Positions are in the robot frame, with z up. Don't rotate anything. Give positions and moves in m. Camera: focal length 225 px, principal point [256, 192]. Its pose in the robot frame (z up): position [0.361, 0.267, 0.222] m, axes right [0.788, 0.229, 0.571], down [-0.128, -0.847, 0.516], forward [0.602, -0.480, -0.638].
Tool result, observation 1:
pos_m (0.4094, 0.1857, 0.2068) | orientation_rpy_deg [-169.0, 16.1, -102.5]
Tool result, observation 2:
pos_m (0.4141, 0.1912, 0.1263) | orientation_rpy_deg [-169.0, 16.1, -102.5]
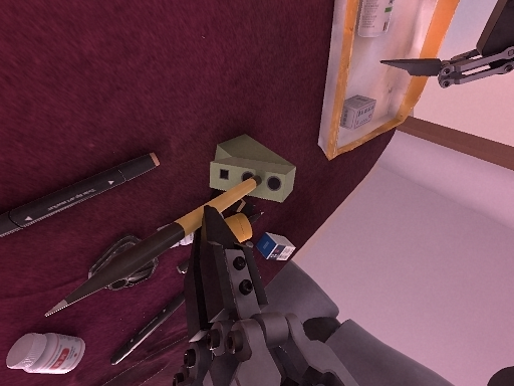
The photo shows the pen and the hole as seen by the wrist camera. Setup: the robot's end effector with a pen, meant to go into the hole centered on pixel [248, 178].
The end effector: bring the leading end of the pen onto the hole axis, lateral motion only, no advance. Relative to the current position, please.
(-0.0045, -0.0022, -0.0069)

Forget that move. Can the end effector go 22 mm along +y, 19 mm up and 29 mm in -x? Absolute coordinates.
(0.3851, 0.2132, 0.1453)
